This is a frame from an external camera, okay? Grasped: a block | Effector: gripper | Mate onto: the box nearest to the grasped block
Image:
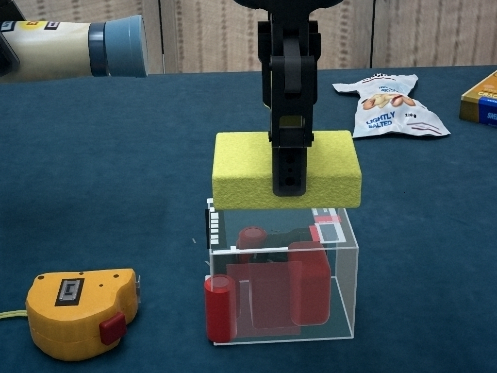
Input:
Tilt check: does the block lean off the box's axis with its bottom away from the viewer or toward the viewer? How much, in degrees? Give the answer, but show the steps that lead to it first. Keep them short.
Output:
If it were straight, the block would be seen about 63° from end-on
It's seen about 62° from end-on
Its back end leans 63 - 62 = 1° toward the viewer, so its bottom points away from the viewer
Answer: 1° away
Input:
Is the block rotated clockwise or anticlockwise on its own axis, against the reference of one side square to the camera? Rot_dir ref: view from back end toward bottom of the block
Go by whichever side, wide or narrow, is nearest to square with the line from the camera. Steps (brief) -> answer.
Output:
Across its bottom, its midline runs from (216, 186) to (354, 184)
Square to the camera, that would run from (216, 185) to (354, 185)
So it's rolled about 2° anticlockwise
Answer: anticlockwise
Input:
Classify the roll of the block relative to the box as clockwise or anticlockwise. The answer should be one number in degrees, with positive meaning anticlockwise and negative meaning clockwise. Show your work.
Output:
Across its bottom, its midline runs from (216, 186) to (354, 184)
Matched to the box, that would run from (216, 188) to (353, 182)
So it's rolled about 4° clockwise
Answer: -4
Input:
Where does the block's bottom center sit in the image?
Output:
(285, 185)
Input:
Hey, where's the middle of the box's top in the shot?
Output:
(277, 220)
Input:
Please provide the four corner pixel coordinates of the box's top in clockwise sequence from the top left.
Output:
(204, 197), (340, 191), (359, 246), (205, 254)
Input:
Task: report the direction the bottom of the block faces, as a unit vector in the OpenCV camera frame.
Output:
[0.02, 0.88, 0.48]
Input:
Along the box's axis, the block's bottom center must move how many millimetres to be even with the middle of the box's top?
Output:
29.3 mm
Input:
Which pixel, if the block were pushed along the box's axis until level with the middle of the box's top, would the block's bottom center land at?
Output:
(284, 221)
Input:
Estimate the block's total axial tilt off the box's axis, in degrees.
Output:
1
